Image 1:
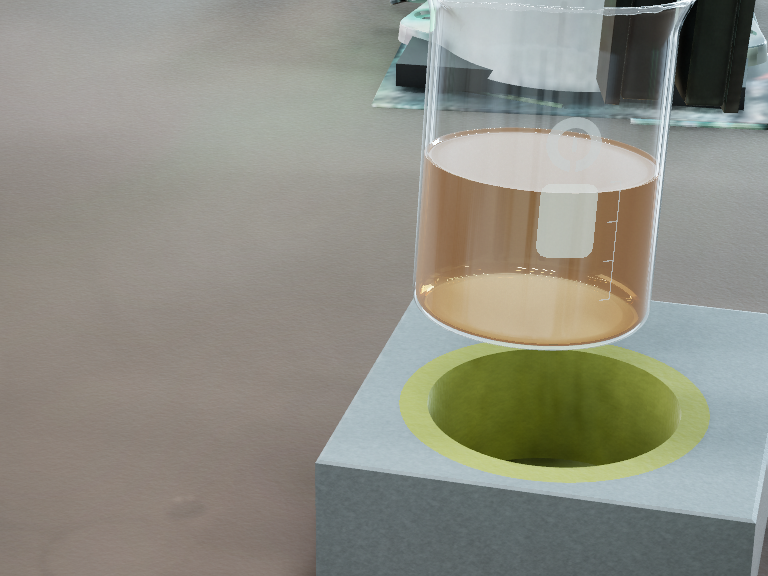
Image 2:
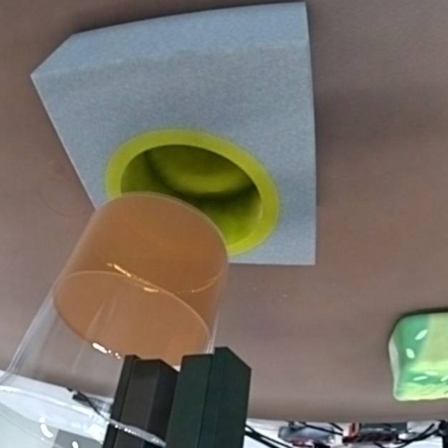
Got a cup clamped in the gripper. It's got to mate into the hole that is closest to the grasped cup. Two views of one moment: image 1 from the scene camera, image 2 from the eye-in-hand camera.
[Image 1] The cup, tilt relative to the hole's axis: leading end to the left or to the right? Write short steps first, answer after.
Leading end at (529, 312)
50 mm back along its center line: (543, 148)
If it were straight, that would be at (536, 152)
The difference has a component of 7.0 px to the right
At about 3.53 px/mm, that's 7.0 / 3.53 = 2.0 mm
Its rear end leans asin(2.0 / 50) = 2° that way, so its leading end points to the left
So: Left
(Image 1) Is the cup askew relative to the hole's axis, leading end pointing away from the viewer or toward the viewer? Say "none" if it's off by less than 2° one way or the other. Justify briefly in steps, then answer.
If it were straight, the cup would be seen about 65° from end-on
It's seen about 70° from end-on
Its rear end leans 70 - 65 = 5° away from the viewer, so its leading end points toward the viewer
So: Toward
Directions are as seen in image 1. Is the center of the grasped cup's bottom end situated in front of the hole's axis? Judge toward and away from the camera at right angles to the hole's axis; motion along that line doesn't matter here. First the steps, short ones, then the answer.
Image 1: leading end at (529, 312), hole at (554, 404)
Image 2: leading end at (158, 244), hole at (189, 202)
Let g be the gap along the axis, d the offset away from image 1's camera, and s the offset to the right in image 1
s ≈ -8.4 mm
In image 1 it looks 26.6 mm out along the axis: 0.89 g + 0.46 d = 26.6
In image 2 it looks 23.3 mm out along the axis: 0.74 g - 0.56 d - 0.37 s = 23.3
Solving: g = 28.8 mm, d = 2.0 mm
So: No
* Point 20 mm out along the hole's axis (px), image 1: (556, 344)
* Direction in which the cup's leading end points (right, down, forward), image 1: [-0.06, 0.94, 0.33]
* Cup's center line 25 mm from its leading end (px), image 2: (143, 284)
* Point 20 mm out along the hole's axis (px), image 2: (180, 231)
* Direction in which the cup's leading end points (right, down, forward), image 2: [0.22, -0.63, 0.74]
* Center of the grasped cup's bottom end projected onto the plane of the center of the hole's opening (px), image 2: (173, 201)
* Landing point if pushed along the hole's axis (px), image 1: (526, 399)
